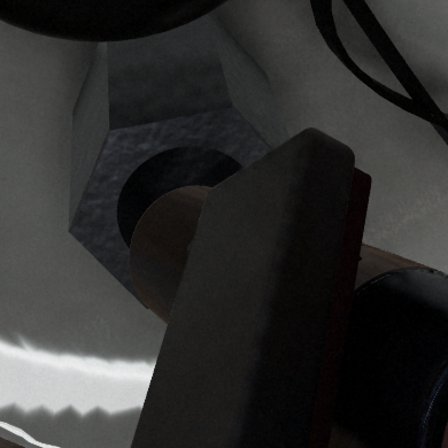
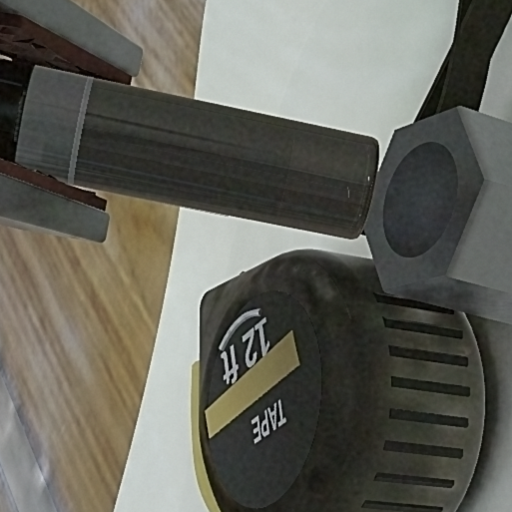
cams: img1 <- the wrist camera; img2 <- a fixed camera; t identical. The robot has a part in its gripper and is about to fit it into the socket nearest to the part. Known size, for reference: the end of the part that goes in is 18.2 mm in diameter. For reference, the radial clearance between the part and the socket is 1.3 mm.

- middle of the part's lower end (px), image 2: [368, 189]

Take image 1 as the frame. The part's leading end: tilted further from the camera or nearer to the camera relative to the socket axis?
further

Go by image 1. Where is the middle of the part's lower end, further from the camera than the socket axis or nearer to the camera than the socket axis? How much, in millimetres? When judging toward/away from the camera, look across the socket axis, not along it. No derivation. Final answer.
0.6 mm nearer
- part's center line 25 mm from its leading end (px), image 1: [258, 292]
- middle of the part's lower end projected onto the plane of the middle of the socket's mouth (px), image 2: [418, 204]
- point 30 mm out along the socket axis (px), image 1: [209, 350]
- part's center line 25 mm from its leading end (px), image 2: [227, 160]
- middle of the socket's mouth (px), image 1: [188, 210]
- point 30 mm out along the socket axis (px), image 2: [278, 158]

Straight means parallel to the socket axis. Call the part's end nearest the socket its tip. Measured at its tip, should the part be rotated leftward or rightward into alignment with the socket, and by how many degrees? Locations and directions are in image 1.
Rightward, 16°

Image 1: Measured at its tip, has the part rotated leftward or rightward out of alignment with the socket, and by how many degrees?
Leftward, 16°
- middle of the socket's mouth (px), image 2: [419, 199]
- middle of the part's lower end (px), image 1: [190, 252]
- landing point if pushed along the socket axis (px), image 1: [184, 207]
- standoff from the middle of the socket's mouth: 11.0 mm
